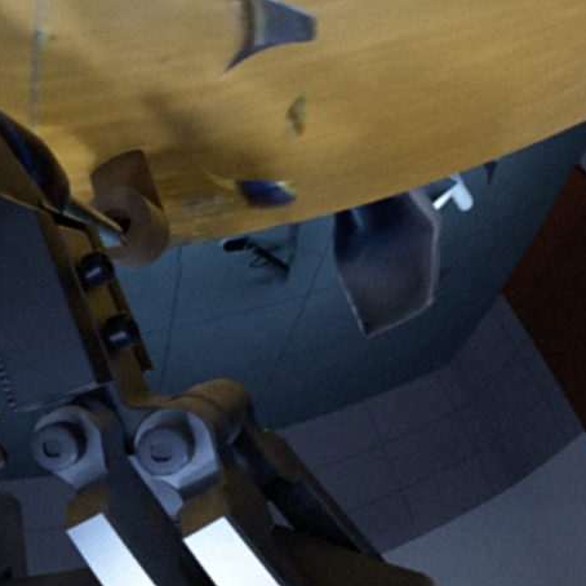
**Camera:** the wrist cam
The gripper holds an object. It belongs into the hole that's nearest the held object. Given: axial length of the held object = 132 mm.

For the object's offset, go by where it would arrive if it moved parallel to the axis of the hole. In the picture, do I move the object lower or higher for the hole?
Move it higher in the picture.

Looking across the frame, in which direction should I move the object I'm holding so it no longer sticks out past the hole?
To the left.

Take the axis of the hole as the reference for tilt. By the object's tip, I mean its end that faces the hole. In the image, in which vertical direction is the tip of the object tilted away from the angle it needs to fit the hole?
Down

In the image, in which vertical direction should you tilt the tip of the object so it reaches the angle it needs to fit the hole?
Up

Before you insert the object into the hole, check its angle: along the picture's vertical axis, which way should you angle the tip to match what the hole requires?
Up

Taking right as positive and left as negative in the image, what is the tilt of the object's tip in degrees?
9°

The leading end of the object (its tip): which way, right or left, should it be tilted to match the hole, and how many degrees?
Left, 9°
